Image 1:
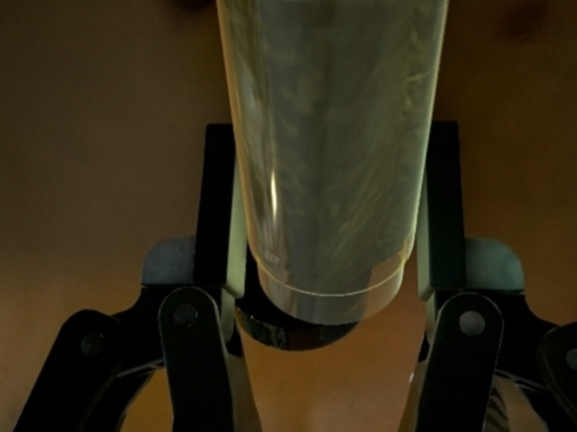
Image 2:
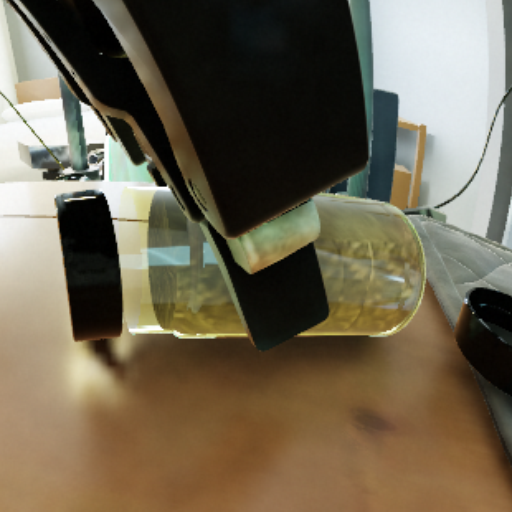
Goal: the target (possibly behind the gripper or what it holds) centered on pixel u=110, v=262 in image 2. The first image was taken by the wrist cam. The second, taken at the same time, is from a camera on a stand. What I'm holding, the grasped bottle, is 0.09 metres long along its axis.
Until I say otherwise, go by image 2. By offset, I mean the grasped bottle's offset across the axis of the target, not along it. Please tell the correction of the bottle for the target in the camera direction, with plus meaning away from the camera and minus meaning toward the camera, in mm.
+11 mm
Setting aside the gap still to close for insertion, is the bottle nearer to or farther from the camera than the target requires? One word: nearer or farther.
nearer
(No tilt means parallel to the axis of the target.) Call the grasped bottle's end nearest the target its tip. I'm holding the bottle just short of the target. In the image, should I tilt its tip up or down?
Down
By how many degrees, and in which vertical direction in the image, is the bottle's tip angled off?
4° up
